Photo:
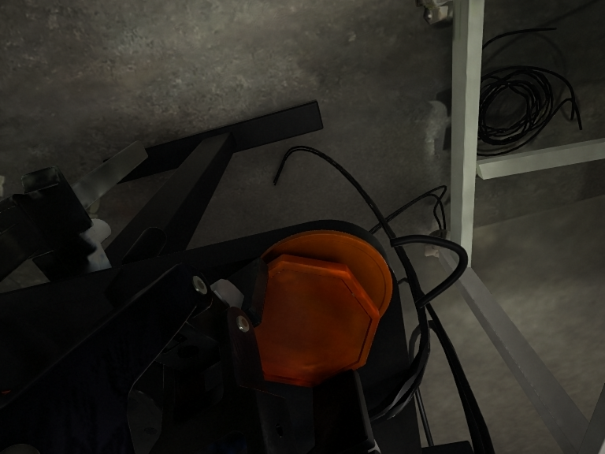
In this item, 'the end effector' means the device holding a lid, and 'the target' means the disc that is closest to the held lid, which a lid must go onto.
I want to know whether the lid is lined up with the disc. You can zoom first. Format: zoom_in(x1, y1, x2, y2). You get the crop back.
zoom_in(170, 134, 490, 454)
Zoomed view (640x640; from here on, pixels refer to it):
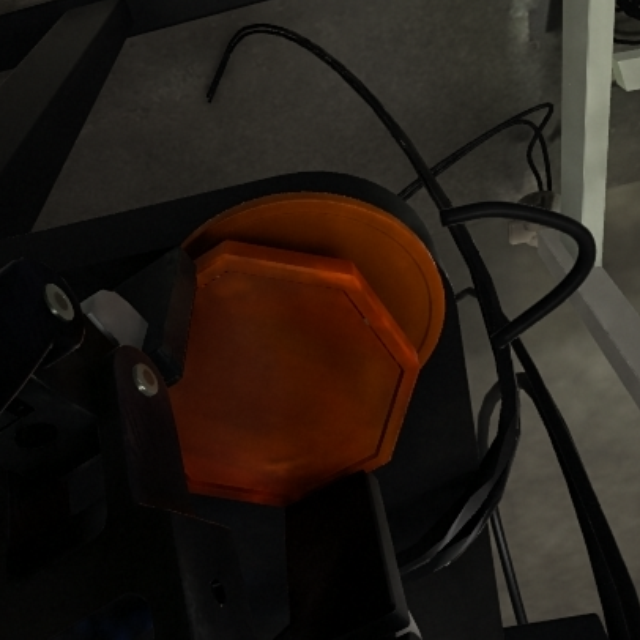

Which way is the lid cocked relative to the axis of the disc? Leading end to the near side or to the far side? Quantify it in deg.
7° to the far side

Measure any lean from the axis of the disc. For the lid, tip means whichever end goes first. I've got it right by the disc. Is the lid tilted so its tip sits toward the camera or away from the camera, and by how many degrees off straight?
Tip away from the camera, 7°

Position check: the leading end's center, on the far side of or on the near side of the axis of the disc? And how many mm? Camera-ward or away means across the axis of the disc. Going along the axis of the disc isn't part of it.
6.3 mm to the far side

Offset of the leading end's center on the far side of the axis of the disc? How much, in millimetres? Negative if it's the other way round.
6.3

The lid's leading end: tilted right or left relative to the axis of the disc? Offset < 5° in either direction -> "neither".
neither

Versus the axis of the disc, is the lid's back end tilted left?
Yes
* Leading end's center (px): [262, 373]
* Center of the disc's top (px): [299, 323]
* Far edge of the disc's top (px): [304, 424]
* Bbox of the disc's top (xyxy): [154, 201, 444, 423]
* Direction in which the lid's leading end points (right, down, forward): [0.03, -0.39, 0.92]
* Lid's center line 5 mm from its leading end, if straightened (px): [263, 390]
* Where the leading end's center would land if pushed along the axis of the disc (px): [262, 346]
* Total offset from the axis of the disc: 11.0 mm
